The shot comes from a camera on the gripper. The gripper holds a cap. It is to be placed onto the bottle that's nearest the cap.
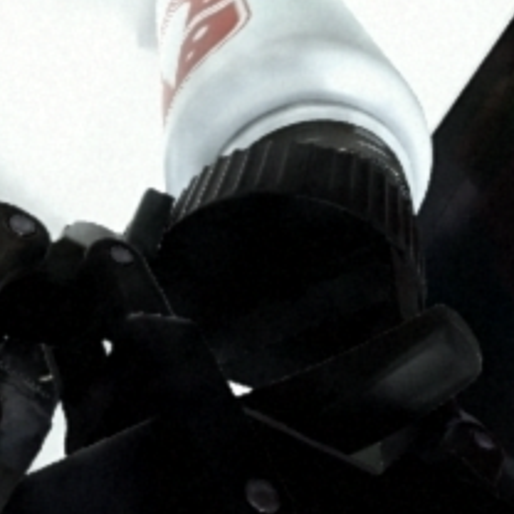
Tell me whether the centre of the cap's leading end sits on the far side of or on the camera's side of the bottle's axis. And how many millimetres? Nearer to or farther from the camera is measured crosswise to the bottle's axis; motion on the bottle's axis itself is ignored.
camera's side, 9 mm
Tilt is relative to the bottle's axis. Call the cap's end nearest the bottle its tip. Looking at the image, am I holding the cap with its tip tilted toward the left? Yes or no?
No
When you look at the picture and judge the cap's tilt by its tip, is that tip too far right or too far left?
The tip is too far right.
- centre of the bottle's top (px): [319, 236]
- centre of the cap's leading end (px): [291, 250]
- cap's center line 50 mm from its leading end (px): [265, 391]
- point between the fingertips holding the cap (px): [277, 276]
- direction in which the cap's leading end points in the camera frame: [0.19, -0.68, 0.71]
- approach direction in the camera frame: [-0.08, -0.63, 0.78]
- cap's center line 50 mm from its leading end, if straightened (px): [329, 381]
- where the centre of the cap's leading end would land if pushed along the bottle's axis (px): [283, 220]
